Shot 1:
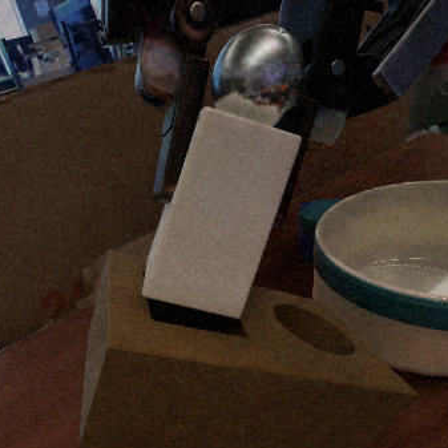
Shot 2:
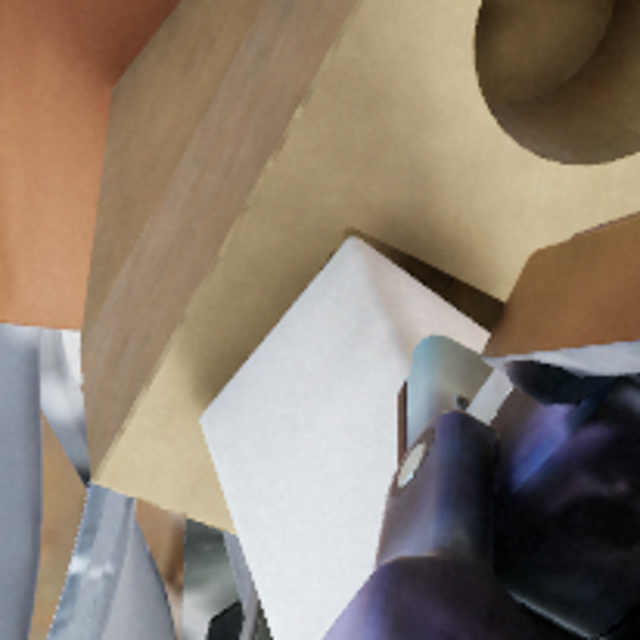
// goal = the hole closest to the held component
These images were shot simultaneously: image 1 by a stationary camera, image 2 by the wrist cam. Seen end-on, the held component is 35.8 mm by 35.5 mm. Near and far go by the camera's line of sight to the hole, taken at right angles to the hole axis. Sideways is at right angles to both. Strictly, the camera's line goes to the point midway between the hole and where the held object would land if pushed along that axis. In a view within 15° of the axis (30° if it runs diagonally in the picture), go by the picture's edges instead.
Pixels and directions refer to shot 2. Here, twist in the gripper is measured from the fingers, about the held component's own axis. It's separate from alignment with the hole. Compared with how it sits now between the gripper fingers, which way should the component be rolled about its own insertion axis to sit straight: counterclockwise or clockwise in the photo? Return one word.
counterclockwise
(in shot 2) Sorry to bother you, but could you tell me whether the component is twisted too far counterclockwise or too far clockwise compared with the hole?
Clockwise
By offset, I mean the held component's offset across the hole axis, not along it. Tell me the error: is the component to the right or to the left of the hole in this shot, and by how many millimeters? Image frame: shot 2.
To the left, 3.7 millimeters
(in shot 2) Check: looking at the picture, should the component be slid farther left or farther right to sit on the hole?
Farther right
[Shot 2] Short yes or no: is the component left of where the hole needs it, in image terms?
Yes
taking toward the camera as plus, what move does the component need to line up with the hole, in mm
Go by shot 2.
-2.7 mm
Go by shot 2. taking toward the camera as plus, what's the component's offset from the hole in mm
+2.7 mm
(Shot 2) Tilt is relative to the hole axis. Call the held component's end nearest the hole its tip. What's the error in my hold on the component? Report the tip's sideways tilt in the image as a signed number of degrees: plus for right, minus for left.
3°
